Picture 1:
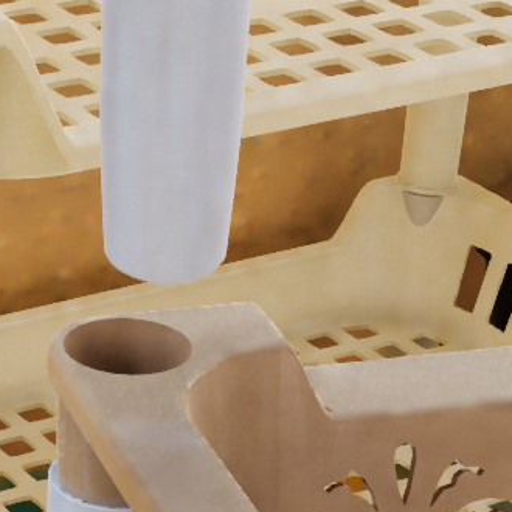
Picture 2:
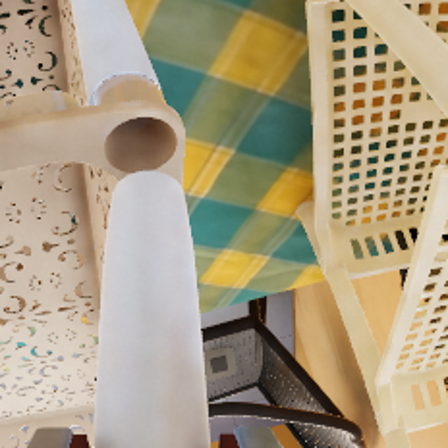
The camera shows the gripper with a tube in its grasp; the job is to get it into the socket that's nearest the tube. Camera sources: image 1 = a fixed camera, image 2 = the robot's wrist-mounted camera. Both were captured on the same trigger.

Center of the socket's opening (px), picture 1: [127, 346]
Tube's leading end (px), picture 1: [165, 250]
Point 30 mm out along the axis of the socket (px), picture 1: [142, 123]
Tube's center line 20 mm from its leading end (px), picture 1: [171, 110]
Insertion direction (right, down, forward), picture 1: [-0.02, 0.89, 0.45]
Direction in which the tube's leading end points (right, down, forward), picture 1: [0.03, 0.80, 0.60]
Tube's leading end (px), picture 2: [148, 197]
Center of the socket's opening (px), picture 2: [140, 146]
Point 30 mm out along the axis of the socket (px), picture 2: [165, 243]
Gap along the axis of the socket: 13.2 mm
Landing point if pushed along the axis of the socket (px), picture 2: [138, 159]
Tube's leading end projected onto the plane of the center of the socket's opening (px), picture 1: [158, 345]

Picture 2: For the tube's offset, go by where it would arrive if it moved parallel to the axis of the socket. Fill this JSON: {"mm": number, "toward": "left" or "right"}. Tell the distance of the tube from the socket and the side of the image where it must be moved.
{"mm": 1.2, "toward": "right"}

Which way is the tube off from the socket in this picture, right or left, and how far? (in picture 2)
Left, 1.2 mm

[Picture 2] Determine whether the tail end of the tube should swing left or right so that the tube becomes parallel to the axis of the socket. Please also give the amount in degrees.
8° right

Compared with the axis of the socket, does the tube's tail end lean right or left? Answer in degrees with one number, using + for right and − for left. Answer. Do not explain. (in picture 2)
-8

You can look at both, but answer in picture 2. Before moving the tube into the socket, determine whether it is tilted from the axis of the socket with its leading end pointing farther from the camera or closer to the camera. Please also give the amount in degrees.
6° farther

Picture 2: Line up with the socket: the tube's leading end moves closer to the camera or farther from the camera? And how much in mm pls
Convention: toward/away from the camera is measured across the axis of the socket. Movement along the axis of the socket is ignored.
3.7 mm closer

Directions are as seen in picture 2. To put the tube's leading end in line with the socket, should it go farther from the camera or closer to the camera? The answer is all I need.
Closer

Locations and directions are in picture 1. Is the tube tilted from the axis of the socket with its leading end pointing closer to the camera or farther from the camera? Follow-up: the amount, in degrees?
10° farther

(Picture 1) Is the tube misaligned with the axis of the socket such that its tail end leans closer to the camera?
Yes
